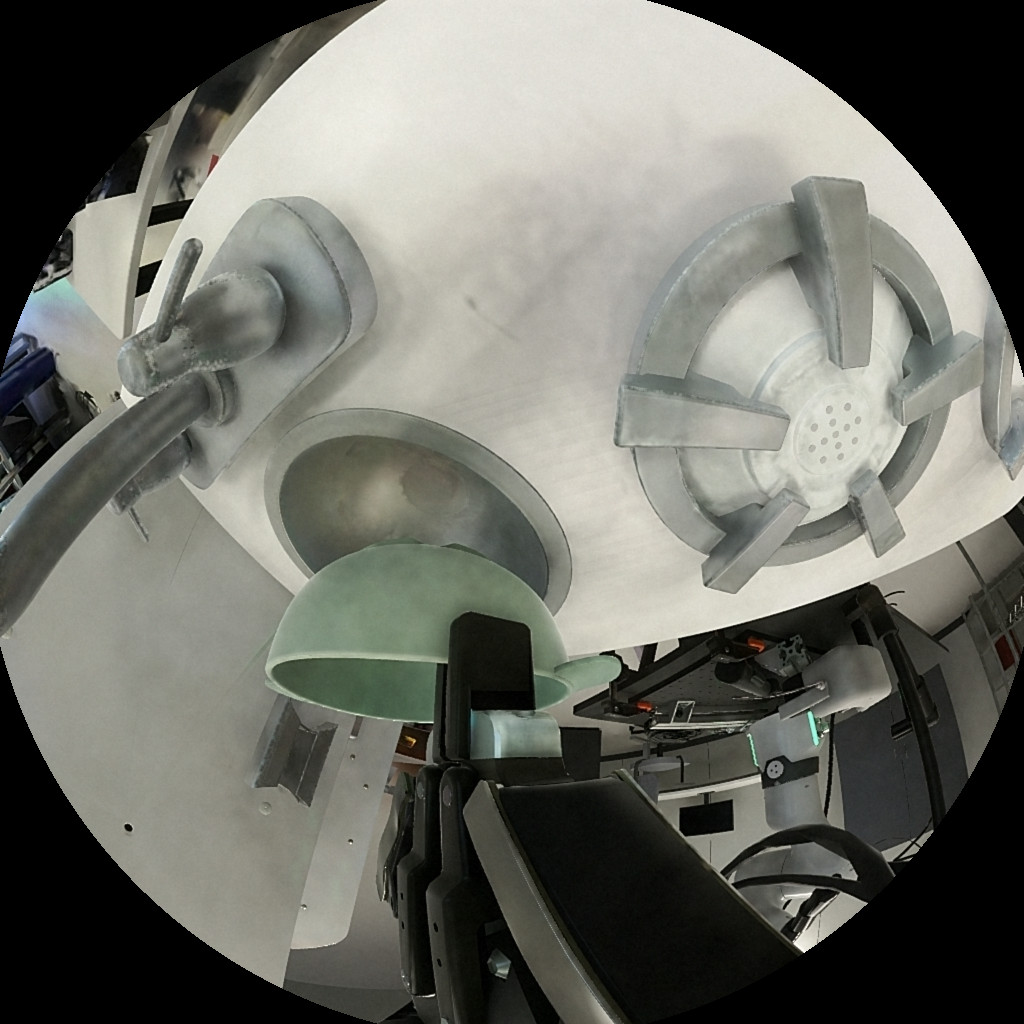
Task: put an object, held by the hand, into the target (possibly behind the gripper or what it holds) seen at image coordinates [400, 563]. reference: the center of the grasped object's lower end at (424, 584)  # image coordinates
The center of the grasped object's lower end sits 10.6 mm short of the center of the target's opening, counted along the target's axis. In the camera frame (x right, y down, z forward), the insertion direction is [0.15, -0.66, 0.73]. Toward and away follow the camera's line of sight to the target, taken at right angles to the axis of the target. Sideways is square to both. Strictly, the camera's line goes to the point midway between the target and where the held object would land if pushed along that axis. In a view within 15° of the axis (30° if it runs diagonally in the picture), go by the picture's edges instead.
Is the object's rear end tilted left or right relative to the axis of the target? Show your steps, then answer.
Leading end at (424, 584)
50 mm back along its center line: (419, 690)
If it were straight, that would be at (389, 682)
The difference has a component of 32.0 px right
At about 2.54 px/mm, that's 32.0 / 2.54 = 12.6 mm
Its rear end leans asin(12.6 / 50) = 15° that way, so its leading end points left
Answer: Right
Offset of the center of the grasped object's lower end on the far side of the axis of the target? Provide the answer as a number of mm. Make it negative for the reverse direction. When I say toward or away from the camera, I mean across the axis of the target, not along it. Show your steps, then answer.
Leading end at (424, 584), target at (400, 563)
Gap along the axis ≈ 10.6 mm
Pushed straight in, it lands at (431, 566)
Its miss has a component of 9.6 px to the near side
Scale that way ≈ 1.16 px/mm
Offset = 9.6 / 1.16 = 8.3 mm
Answer: -8.3
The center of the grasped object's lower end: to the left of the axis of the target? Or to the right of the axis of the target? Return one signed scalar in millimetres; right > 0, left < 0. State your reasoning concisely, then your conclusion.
Leading end at (424, 584), target at (400, 563)
Gap along the axis ≈ 10.6 mm
Pushed straight in, it lands at (431, 566)
Its miss has a component of 29.4 px right
Scale that way ≈ 2.05 px/mm
Offset = 29.4 / 2.05 = 14.3 mm
Answer: +14.3
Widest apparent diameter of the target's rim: 286 px
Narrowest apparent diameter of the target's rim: 175 px
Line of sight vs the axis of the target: 56 deg
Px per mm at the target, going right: 2.0
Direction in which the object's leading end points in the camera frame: [-0.07, -0.75, 0.65]
